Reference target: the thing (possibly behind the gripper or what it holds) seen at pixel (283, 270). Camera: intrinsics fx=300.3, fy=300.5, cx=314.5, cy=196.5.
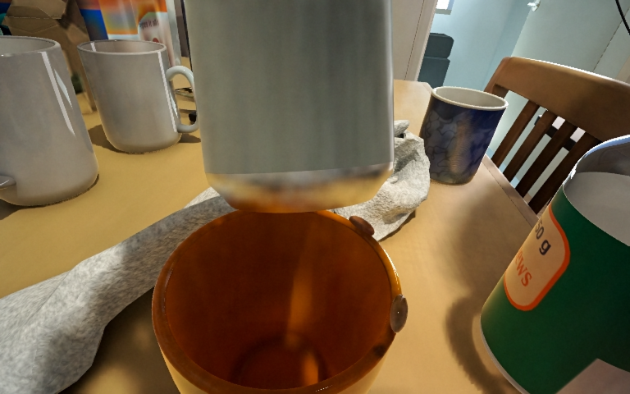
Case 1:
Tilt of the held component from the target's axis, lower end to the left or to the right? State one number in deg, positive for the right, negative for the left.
7

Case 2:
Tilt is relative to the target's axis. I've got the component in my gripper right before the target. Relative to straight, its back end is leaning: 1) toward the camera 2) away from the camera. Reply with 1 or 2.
2
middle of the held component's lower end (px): [302, 198]
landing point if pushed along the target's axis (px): [298, 260]
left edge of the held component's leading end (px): [229, 203]
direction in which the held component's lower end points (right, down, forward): [0.06, 0.98, 0.17]
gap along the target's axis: 28.7 mm

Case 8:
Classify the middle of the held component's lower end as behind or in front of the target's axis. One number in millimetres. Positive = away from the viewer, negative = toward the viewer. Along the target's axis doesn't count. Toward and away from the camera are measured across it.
5.3

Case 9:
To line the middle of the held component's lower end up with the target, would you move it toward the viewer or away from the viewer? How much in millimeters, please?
toward, 5.3 mm
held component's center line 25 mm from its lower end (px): [297, 120]
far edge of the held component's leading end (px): [304, 188]
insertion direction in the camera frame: [-0.08, 0.82, 0.57]
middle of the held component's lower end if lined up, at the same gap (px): [285, 207]
